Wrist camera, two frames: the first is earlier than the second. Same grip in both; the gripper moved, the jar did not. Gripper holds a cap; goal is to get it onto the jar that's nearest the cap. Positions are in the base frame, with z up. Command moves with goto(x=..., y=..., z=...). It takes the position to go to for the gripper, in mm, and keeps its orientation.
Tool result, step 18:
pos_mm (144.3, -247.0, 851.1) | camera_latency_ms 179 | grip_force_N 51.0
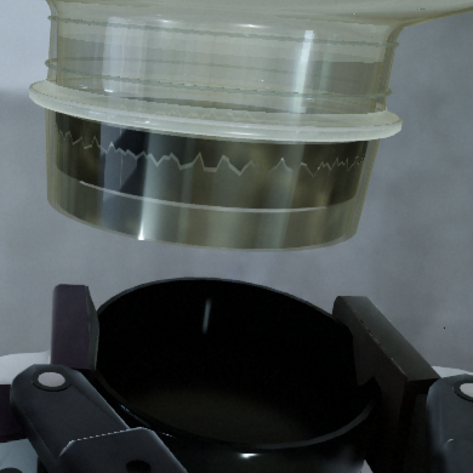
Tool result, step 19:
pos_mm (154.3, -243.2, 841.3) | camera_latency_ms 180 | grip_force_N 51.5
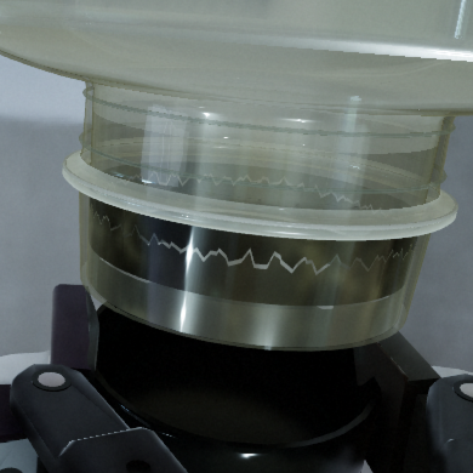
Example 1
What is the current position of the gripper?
(154.3, -243.2, 841.3)

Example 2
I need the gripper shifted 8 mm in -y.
goto(x=154.3, y=-251.2, z=841.3)

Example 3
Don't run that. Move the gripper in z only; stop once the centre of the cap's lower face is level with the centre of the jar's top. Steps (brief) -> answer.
Now at (154.3, -243.2, 841.3)
Move by (0.0, 0.0, -19.6)
x: 154.3 + 0.0 = 154.3
y: -243.2 + 0.0 = -243.2
z: 841.3 - 19.6 = 821.7
Answer: goto(x=154.3, y=-243.2, z=821.7)

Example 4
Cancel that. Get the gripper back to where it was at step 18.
goto(x=144.3, y=-247.0, z=851.1)
